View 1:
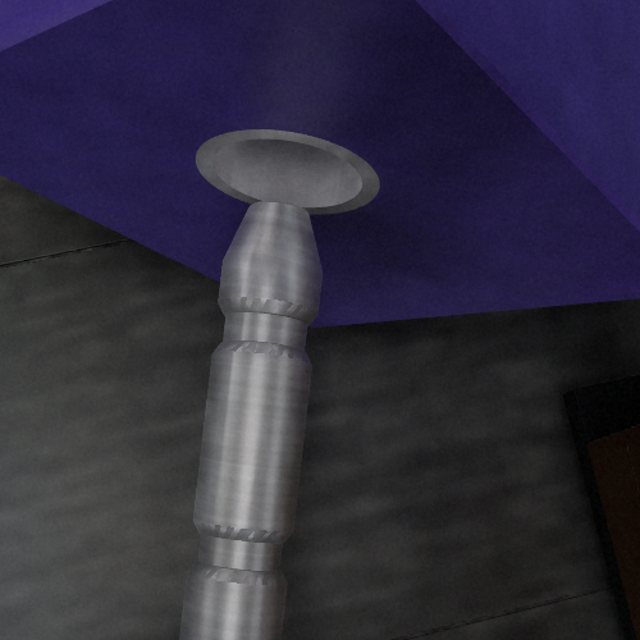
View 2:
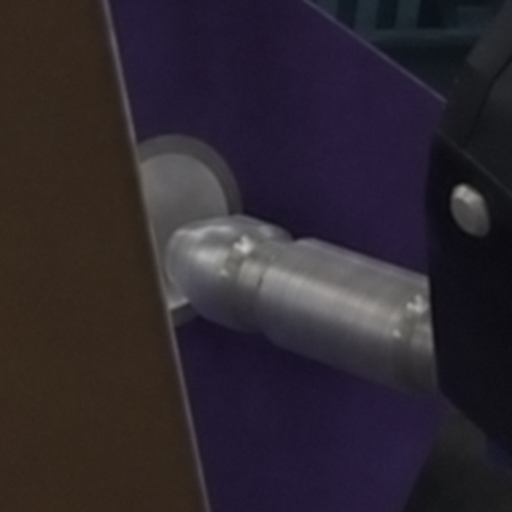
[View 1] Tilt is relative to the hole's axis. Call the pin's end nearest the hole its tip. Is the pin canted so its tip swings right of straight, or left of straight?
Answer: Left
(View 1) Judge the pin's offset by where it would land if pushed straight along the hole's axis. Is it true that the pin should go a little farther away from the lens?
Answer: No
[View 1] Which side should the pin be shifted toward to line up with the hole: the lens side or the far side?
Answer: the lens side
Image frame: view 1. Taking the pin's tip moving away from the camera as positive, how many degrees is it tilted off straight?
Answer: -6°
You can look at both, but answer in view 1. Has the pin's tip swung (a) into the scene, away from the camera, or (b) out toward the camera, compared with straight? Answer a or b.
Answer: b
